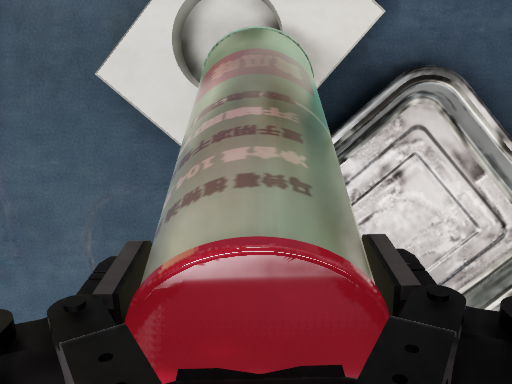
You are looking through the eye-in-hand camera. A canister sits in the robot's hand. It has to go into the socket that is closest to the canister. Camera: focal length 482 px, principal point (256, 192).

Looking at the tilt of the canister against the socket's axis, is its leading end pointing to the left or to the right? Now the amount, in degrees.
left, 1.2°
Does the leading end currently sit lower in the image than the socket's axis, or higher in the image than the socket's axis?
lower
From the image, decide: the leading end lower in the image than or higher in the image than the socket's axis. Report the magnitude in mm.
lower, 26 mm
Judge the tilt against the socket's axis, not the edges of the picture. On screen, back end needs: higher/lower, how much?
Higher, 18.7°
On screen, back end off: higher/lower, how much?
Lower, 18.7°
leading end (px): (257, 83)
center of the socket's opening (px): (227, 40)
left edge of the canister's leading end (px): (200, 84)
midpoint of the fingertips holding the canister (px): (257, 264)
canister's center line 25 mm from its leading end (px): (257, 99)
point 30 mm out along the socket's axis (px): (223, 36)
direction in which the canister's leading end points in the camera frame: [0.00, -0.53, 0.85]
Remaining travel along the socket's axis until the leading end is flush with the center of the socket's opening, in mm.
Hard to tell from nearly end-on: about 7 to 40 mm. A look from the side would help.
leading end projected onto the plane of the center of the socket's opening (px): (257, 83)
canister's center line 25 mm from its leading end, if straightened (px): (256, 84)
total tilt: 18.8°
